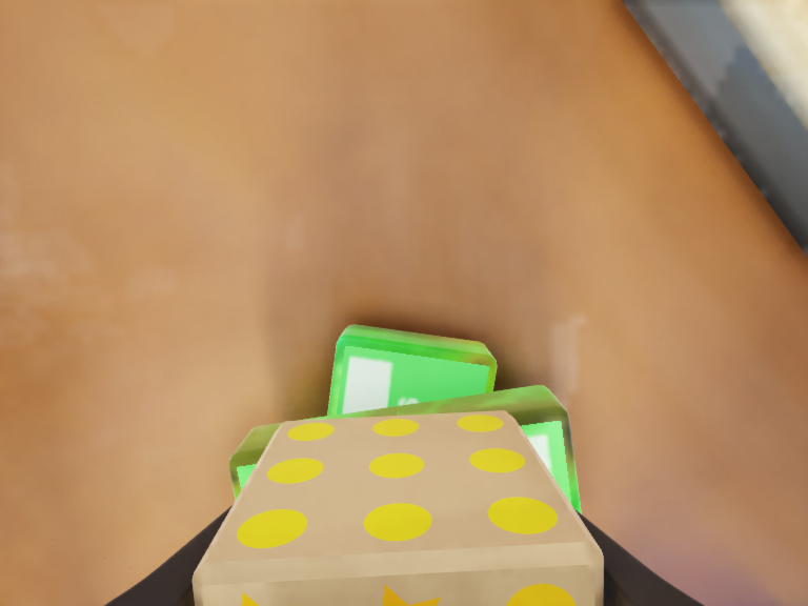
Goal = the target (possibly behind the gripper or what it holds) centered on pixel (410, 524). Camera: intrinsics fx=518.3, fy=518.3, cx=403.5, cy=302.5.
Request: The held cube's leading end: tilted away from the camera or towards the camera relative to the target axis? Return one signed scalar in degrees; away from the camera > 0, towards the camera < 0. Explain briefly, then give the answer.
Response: If it were straight, the held cube would be seen about 31° from end-on
It's seen about 31° from end-on
Its back end leans 31 - 31 = 0°
Answer: 0
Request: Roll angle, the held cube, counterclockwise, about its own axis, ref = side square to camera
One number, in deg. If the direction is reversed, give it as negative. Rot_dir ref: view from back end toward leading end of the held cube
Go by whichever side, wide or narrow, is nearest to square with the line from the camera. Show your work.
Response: Across its leading end, its midline runs from (288, 528) to (512, 516)
Square to the camera, that would run from (288, 526) to (512, 517)
So it's rolled about 1° counterclockwise
Answer: 1
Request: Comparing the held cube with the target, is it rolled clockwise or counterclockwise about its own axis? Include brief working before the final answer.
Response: Across its leading end, its midline runs from (288, 528) to (512, 516)
Matched to the target, that would run from (289, 539) to (511, 505)
So it's rolled about 6° clockwise
Answer: clockwise
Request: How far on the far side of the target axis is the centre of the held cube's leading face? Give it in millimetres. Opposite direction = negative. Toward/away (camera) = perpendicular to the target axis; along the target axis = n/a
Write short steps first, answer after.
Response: Leading end at (400, 522), target at (410, 524)
Gap along the axis ≈ 4.9 mm
Pushed straight on, it lands at (400, 511)
Its miss has a component of 13.5 px towards the camera
Scale that way ≈ 3.82 px/mm
Offset = 13.5 / 3.82 = 3.5 mm
Answer: -3.5
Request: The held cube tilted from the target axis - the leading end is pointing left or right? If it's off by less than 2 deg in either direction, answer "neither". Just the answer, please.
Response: neither
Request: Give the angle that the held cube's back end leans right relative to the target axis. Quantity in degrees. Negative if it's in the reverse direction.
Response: 1
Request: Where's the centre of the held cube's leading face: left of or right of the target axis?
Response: left
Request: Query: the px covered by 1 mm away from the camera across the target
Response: 3.8
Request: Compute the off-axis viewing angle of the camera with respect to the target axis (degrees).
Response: 31 deg
